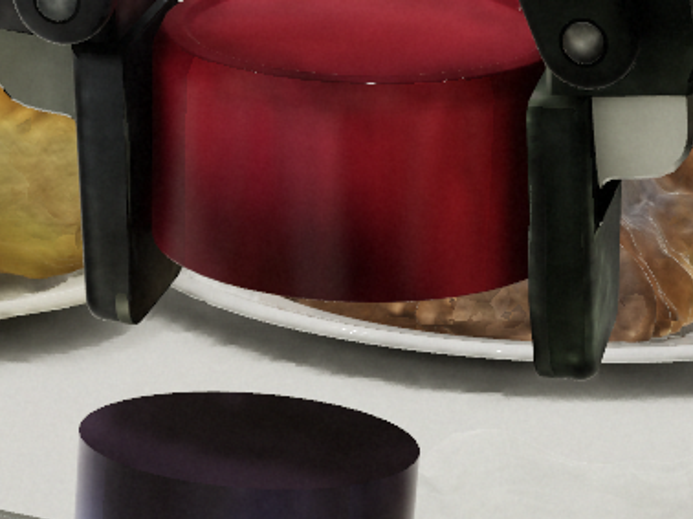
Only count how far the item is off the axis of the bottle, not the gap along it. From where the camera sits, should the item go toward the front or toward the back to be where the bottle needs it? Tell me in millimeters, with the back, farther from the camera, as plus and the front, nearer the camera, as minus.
-17 mm
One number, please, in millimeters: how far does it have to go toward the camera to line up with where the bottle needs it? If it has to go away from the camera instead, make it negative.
+17 mm
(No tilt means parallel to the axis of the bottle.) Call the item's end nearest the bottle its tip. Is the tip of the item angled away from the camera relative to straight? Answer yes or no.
yes
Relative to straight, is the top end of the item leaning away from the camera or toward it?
It leans 6 degrees toward the camera.
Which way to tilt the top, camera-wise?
Away from the camera.
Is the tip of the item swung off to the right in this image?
Yes.
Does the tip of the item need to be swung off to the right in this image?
No.
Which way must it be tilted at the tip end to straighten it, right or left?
left
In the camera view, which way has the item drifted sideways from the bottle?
To the right
